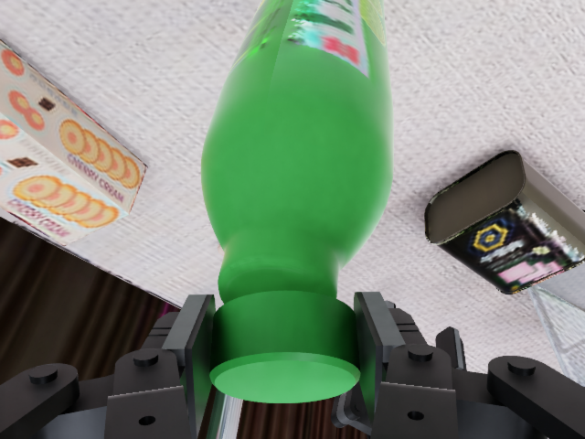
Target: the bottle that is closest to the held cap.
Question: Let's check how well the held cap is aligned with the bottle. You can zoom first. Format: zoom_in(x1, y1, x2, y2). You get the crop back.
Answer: zoom_in(180, 219, 400, 439)
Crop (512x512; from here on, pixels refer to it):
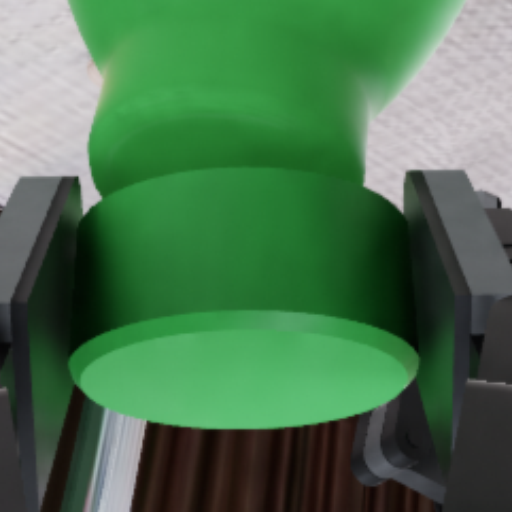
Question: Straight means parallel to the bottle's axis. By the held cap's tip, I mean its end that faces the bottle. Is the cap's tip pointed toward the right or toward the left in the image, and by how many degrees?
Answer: Toward the left, 8.5°
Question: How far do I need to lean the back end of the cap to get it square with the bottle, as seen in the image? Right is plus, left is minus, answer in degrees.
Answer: -8.5°
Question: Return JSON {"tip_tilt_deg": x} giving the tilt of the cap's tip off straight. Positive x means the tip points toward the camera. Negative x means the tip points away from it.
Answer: {"tip_tilt_deg": 8.1}
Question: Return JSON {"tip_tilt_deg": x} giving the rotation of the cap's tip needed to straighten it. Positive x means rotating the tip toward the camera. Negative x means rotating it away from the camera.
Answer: {"tip_tilt_deg": -8.1}
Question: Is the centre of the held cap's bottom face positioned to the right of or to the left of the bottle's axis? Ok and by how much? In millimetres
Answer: 3.5 mm right
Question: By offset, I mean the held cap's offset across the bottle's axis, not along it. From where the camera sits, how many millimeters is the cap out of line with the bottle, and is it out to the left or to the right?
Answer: 3.5 mm, to the right
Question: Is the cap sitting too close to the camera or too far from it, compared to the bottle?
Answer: Too far
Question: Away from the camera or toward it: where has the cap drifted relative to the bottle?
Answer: Away from it
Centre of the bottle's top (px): (222, 186)
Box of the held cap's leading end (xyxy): [77, 166, 408, 299]
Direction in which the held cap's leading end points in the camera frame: [-0.01, -0.84, 0.55]
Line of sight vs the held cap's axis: 67.1°
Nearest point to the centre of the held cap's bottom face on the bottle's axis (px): (217, 217)
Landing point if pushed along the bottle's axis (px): (247, 209)
